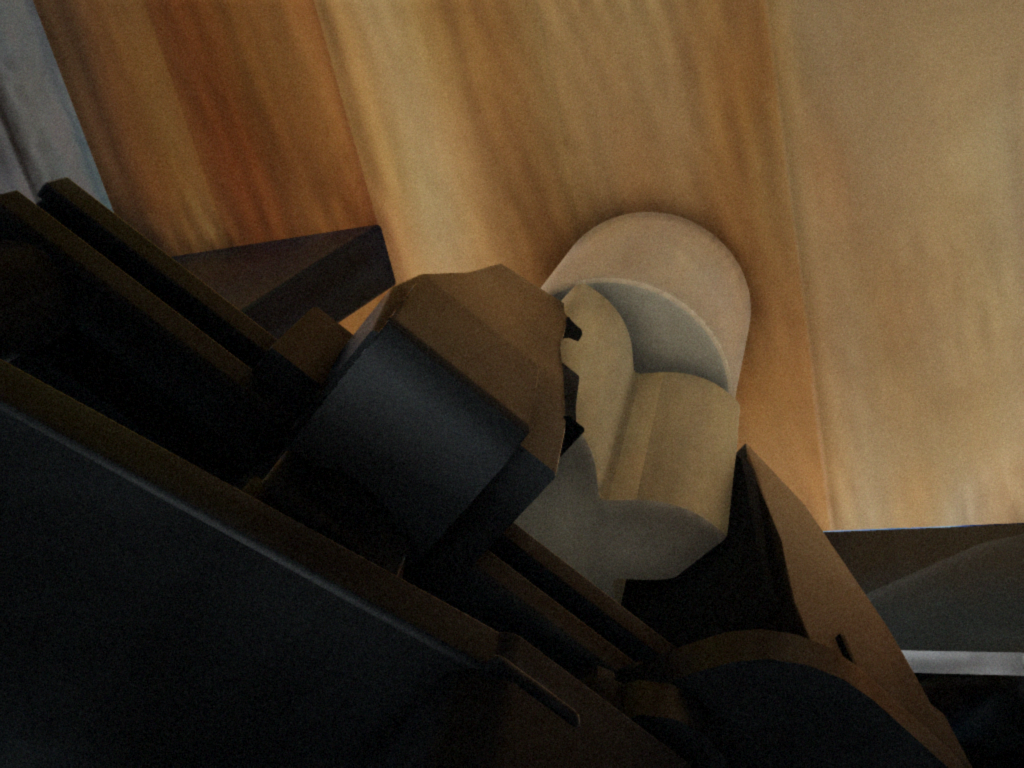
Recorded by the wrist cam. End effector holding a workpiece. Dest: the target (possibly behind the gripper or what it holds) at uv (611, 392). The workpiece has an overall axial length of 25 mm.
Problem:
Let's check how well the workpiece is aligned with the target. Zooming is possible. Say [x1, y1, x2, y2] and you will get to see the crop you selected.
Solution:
[300, 150, 750, 600]
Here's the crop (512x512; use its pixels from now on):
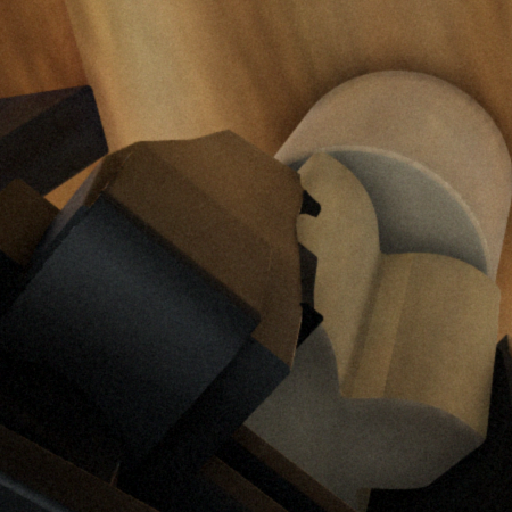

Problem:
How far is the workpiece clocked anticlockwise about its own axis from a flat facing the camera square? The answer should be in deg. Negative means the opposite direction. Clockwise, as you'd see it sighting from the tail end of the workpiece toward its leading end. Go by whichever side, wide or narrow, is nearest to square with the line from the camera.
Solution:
-23

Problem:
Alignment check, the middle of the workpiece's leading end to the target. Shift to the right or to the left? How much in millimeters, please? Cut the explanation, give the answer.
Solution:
Right, 0.4 mm

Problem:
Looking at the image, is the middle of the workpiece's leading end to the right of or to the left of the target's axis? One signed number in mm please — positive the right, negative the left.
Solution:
-0.4
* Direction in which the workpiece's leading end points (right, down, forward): [0.23, -0.49, 0.84]
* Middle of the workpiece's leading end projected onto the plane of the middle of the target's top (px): (344, 287)

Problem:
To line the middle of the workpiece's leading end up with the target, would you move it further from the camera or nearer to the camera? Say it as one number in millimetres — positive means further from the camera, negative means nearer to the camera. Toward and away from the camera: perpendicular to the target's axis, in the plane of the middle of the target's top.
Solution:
-1.9

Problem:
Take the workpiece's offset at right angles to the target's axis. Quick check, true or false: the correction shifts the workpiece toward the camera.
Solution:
True

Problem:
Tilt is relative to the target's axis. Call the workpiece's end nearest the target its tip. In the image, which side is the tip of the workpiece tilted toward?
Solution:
Left

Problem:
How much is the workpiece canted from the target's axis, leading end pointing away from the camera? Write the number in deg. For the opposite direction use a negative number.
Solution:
-3

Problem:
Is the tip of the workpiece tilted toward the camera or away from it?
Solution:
toward
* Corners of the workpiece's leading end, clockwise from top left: (319, 144), (507, 289), (359, 426), (187, 299)
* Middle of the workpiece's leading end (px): (340, 294)
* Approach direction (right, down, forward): [0.28, -0.42, 0.87]

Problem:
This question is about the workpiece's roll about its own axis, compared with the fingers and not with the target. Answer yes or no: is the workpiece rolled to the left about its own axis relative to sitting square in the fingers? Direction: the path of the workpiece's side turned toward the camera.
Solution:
Yes
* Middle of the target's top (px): (354, 275)
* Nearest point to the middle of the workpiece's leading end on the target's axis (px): (351, 282)
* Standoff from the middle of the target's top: 1.8 mm
